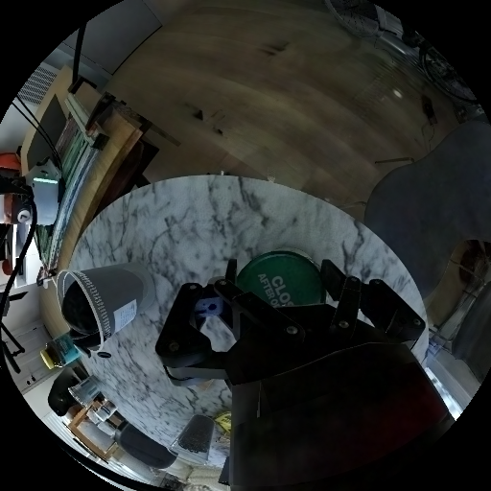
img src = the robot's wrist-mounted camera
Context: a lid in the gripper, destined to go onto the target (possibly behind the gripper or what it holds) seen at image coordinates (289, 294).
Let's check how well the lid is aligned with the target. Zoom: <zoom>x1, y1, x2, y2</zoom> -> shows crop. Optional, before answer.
<zoom>180, 170, 390, 380</zoom>
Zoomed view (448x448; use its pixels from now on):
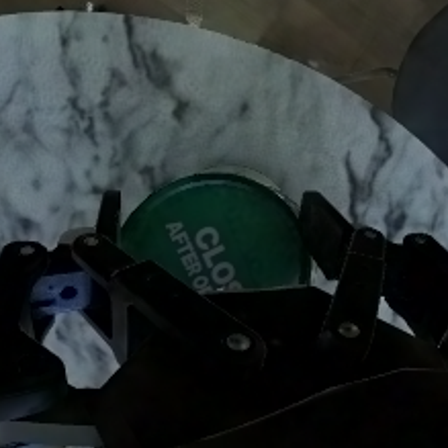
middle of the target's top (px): (233, 267)
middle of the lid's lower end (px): (211, 275)
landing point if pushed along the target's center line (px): (211, 257)
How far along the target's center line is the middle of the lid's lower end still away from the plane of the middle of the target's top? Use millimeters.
Can't tell exactly from this far: about 7 to 28 mm. A closer look would settle it.
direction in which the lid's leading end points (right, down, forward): [-0.01, 0.06, 1.00]
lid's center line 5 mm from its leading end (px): (213, 278)
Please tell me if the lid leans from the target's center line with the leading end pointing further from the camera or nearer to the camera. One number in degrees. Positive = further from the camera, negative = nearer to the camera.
9
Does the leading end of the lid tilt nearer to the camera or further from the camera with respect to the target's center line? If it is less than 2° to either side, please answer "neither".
further
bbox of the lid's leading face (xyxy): [108, 173, 304, 368]
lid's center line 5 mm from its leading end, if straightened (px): (211, 280)
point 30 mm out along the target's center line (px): (236, 293)
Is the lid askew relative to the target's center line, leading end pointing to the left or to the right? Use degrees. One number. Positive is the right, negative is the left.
-12
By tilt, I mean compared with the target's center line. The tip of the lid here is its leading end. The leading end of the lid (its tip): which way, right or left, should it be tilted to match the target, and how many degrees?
Right, 12°
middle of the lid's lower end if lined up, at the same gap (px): (235, 286)
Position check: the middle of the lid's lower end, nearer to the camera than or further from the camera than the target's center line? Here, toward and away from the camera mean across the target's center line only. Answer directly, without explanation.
nearer
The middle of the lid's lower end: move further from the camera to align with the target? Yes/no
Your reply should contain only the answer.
yes
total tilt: 15°
